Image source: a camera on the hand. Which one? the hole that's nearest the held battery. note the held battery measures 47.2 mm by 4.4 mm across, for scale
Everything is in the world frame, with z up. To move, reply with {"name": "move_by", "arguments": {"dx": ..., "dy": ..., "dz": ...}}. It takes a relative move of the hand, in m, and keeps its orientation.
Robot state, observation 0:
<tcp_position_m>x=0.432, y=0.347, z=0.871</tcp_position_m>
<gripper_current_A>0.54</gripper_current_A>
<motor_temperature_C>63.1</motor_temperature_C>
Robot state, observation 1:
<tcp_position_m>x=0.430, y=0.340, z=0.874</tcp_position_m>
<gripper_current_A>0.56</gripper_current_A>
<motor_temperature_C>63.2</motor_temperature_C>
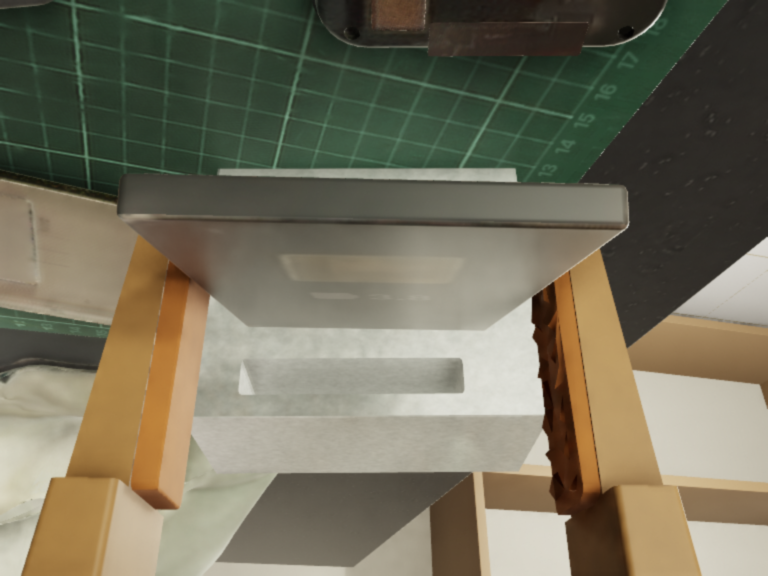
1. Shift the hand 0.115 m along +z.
{"name": "move_by", "arguments": {"dx": 0.000, "dy": 0.000, "dz": 0.115}}
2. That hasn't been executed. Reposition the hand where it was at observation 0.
{"name": "move_by", "arguments": {"dx": 0.002, "dy": 0.007, "dz": -0.003}}
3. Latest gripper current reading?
0.56 A
